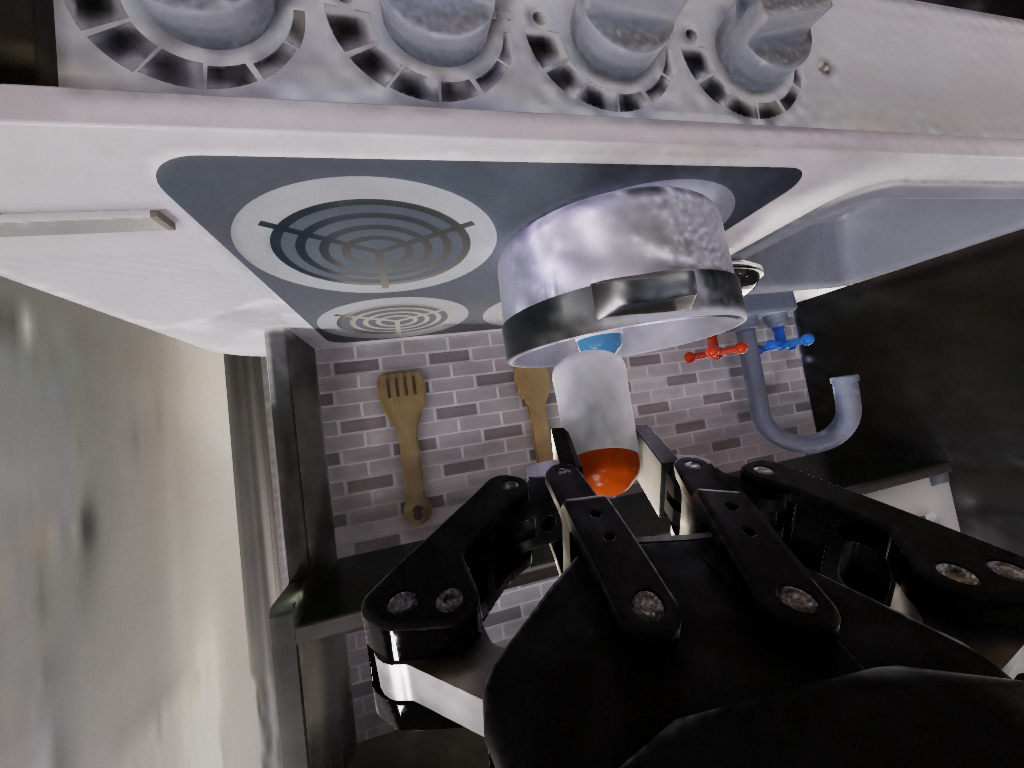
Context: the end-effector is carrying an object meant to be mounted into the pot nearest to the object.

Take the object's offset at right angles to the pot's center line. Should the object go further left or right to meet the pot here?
right
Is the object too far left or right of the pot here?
left
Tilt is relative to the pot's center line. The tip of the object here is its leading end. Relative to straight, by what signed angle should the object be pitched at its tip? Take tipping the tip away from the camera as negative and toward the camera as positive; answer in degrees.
+27°
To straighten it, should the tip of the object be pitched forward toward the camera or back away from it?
The tip should be pitched forward toward the camera.
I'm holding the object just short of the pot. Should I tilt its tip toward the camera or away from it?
Toward the camera.
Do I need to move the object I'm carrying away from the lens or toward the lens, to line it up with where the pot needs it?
I need to move it away from the lens.
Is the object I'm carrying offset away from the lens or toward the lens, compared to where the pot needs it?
It's offset toward the lens.
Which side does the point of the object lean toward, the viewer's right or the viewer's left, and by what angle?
The viewer's left, 2°
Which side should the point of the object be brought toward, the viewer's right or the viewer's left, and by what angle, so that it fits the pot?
The viewer's right, 2°
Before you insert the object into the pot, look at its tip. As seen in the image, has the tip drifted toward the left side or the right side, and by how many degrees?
The left side, 2 degrees
